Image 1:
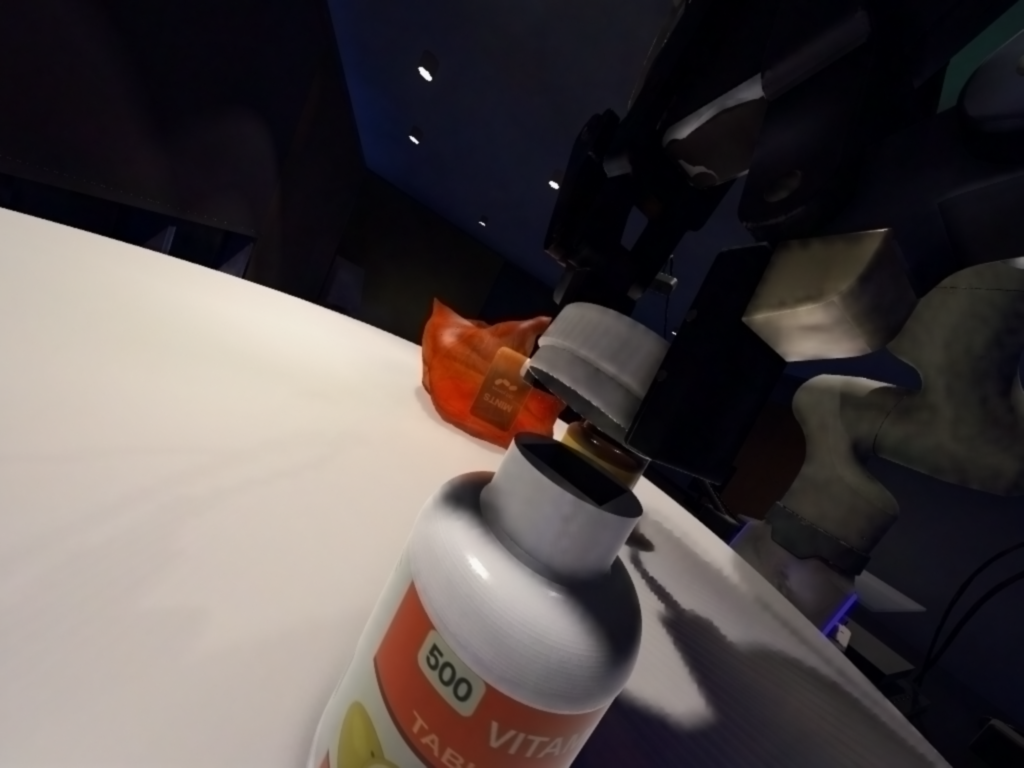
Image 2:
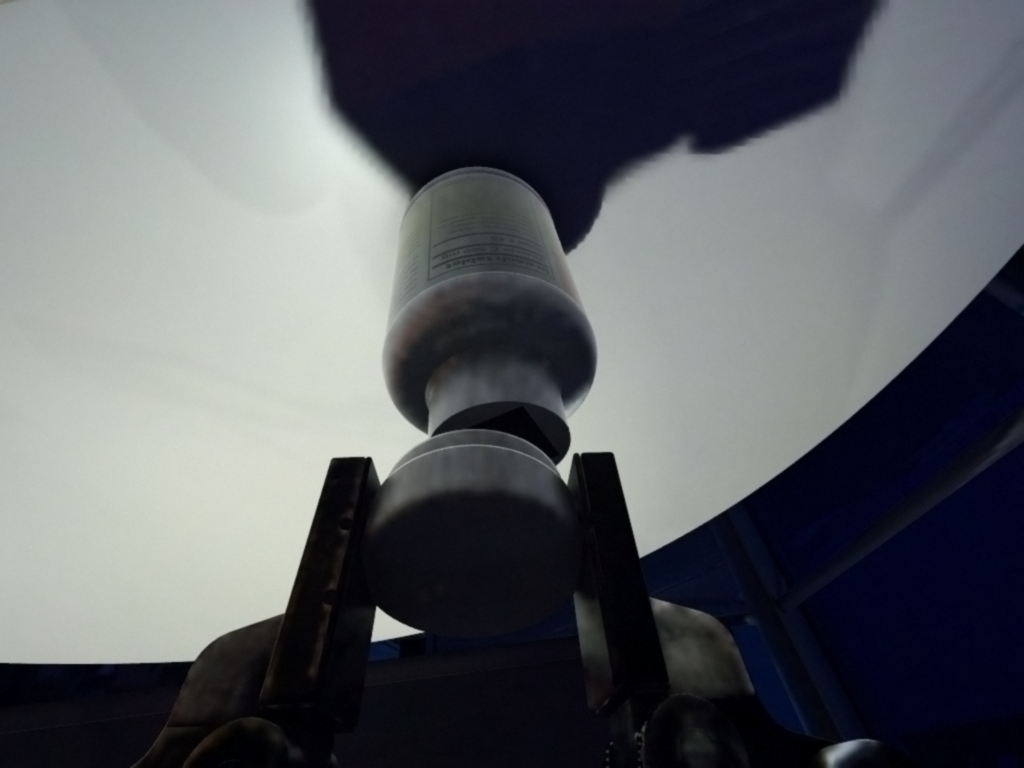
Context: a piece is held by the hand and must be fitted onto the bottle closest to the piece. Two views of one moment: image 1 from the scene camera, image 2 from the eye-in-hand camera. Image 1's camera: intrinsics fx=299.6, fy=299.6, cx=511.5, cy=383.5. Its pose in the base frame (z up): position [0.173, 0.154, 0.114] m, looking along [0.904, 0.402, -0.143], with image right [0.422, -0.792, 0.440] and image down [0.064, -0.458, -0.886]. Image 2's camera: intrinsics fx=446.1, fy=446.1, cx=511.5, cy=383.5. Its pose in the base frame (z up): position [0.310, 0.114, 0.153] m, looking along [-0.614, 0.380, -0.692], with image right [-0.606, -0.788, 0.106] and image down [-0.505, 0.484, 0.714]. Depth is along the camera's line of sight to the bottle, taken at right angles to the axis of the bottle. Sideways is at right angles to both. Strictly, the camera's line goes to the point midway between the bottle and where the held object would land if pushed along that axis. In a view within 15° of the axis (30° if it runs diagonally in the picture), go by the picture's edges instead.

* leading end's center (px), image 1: (585, 410)
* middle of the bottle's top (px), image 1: (576, 468)
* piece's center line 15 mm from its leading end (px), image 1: (623, 362)
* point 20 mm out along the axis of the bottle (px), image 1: (618, 391)
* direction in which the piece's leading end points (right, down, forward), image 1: [-0.62, 0.78, -0.03]
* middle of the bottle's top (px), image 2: (500, 449)
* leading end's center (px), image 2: (475, 501)
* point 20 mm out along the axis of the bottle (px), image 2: (509, 533)
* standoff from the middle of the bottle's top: 0.0123 m
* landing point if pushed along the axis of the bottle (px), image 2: (472, 451)
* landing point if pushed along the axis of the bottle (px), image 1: (561, 453)
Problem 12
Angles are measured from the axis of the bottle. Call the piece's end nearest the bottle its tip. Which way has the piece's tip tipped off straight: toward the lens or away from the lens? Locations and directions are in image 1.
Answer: Toward the lens, by 12.9°.
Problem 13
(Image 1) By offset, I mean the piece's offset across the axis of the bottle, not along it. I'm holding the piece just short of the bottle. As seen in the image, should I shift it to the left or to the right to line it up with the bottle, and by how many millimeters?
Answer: To the right, 4.4 mm
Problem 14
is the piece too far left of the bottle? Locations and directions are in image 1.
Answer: yes
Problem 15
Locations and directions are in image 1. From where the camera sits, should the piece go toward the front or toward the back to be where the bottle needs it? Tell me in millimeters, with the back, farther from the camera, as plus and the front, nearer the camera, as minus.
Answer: -4.3 mm
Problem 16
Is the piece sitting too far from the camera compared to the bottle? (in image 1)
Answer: Yes
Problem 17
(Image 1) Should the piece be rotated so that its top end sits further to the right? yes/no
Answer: no
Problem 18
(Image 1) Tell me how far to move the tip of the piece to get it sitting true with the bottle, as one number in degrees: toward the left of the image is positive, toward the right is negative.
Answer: -9.0°
